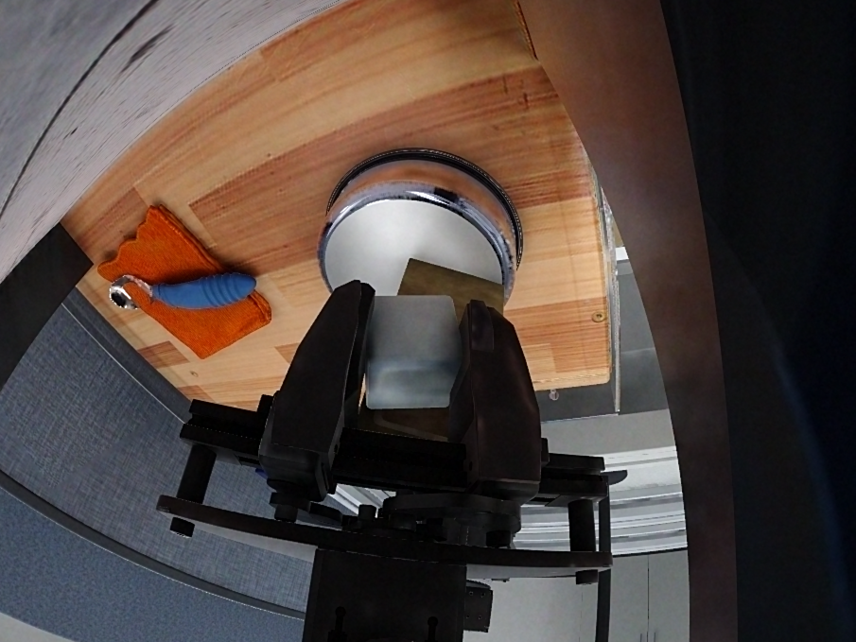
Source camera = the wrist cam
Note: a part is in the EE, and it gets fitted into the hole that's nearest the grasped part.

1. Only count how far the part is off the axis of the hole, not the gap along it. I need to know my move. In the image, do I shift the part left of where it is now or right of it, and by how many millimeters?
Right of it, 10 mm
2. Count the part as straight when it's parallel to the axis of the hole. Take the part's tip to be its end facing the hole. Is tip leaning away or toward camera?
away
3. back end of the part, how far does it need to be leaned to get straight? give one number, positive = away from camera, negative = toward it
+2°
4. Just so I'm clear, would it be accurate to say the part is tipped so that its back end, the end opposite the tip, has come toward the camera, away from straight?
Yes
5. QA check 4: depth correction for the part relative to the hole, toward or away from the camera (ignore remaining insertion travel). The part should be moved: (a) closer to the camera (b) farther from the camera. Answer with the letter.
a
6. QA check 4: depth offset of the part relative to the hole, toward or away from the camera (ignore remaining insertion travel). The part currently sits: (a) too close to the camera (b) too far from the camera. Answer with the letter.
b
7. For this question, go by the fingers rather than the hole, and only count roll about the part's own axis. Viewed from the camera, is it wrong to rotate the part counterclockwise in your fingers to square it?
Yes
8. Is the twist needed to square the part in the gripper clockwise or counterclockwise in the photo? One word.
clockwise
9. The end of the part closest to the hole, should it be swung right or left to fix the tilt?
It should be swung left.
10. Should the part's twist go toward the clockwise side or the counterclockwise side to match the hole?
clockwise
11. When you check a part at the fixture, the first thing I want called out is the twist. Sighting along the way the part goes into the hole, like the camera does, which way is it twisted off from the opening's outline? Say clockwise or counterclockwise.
counterclockwise
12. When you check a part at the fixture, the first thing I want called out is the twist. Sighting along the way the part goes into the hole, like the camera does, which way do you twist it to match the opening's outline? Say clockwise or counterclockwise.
clockwise
